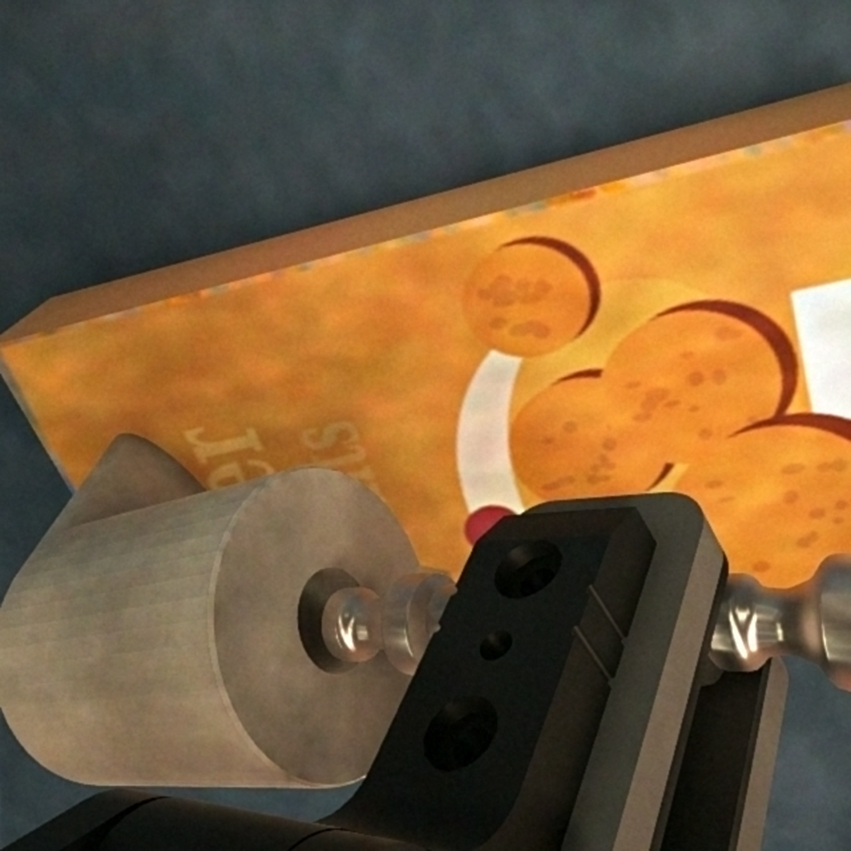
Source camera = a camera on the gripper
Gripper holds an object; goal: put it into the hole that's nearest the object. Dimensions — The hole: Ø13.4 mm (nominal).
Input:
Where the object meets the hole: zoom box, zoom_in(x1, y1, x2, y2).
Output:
zoom_in(240, 520, 450, 730)
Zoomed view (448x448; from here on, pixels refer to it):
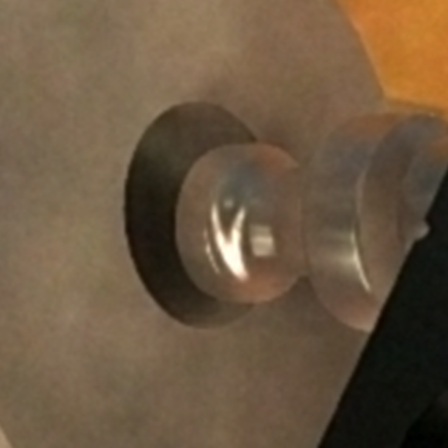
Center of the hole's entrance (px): (204, 213)
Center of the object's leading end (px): (214, 222)
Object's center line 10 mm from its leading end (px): (343, 221)
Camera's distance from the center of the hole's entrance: 12.7 cm
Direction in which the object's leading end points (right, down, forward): [-0.78, 0.13, 0.61]
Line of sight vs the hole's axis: 47 degrees
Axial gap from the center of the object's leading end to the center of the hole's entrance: 0.6 mm
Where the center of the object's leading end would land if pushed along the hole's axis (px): (207, 223)
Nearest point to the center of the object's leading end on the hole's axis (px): (212, 212)
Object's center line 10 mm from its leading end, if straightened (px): (342, 206)
